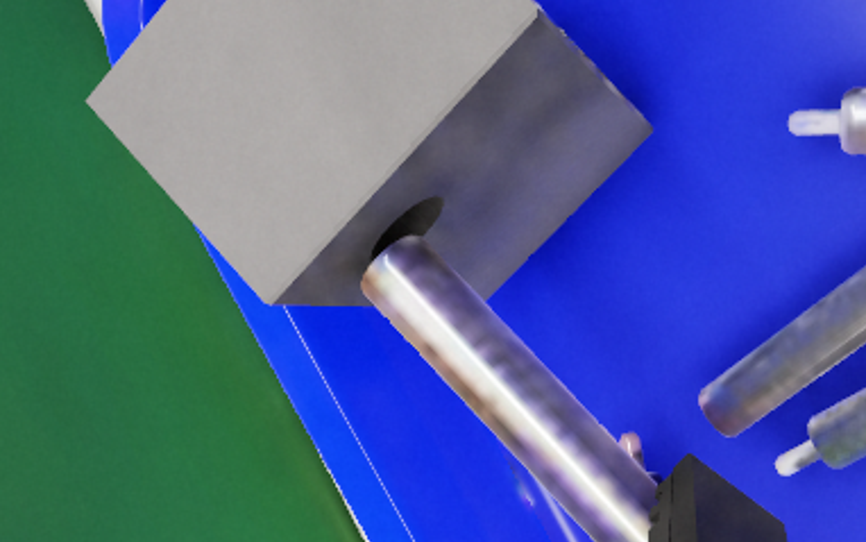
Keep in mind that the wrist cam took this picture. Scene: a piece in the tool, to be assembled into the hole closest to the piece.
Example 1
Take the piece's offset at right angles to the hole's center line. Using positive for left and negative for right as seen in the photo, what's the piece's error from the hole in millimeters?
+4.5 mm
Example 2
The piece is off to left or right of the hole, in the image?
Left
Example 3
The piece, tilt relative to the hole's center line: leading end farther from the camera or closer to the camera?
Farther
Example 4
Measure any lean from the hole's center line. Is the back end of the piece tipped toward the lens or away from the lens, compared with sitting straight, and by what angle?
Toward the lens, 2°
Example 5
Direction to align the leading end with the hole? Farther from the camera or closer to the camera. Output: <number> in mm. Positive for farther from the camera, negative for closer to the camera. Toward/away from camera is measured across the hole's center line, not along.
3.3
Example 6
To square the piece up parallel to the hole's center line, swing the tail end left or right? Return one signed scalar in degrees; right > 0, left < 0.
-1
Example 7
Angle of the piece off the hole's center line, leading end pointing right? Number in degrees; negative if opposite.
-1
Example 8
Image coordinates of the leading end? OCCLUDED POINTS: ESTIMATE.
(390, 262)
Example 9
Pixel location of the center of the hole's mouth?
(407, 230)
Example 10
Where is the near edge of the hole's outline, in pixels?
(397, 218)
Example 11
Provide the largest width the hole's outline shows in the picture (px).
94
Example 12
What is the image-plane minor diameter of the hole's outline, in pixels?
30
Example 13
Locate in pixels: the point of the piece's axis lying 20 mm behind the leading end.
(493, 371)
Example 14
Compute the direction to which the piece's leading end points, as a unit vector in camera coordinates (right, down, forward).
[-0.68, -0.72, 0.11]
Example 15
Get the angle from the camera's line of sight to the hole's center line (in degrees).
72
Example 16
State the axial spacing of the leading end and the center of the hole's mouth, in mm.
2.7
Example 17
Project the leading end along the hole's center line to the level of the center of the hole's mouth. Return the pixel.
(377, 247)
